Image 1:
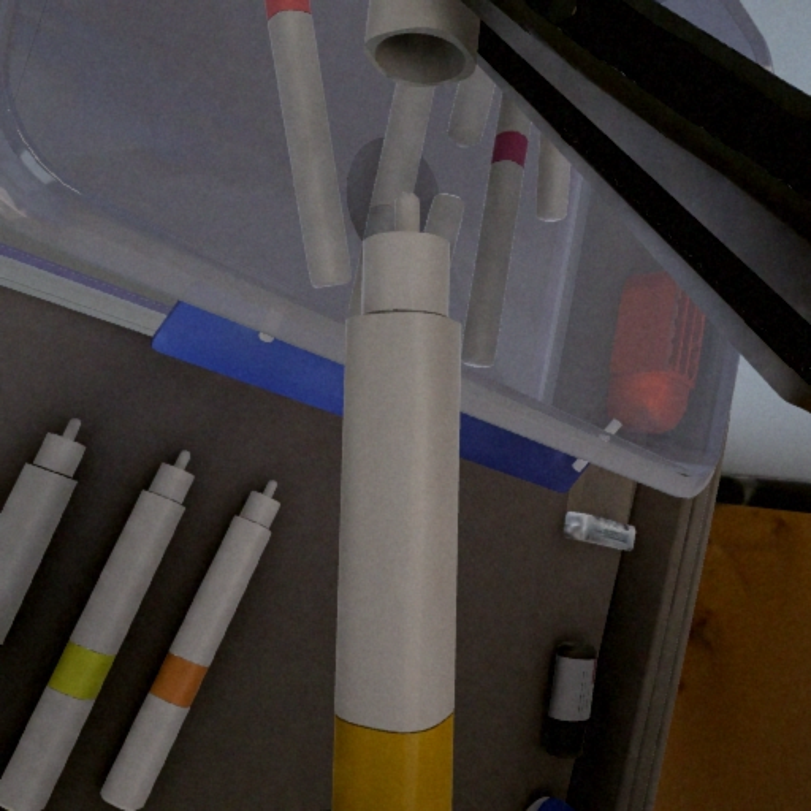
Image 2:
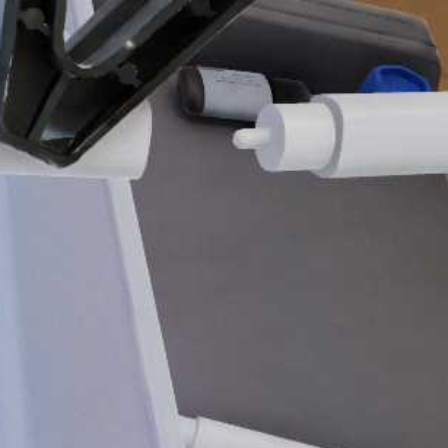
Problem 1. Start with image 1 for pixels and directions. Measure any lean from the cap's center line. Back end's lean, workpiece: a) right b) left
a
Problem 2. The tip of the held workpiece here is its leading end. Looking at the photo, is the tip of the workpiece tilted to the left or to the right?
To the left.
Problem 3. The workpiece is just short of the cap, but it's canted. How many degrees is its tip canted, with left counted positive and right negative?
+5°
